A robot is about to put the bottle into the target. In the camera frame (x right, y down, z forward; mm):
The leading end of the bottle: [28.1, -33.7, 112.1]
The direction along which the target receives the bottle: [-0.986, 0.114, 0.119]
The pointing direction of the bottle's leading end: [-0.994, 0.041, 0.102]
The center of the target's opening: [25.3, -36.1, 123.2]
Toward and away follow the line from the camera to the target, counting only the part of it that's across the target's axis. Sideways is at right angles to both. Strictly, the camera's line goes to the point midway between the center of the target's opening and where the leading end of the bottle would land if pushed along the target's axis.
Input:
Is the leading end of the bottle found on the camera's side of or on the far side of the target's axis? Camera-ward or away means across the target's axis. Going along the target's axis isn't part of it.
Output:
Camera's side
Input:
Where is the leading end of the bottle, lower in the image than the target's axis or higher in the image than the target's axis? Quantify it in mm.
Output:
0.2 mm higher
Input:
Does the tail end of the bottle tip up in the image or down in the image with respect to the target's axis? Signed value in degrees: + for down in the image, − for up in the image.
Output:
+4
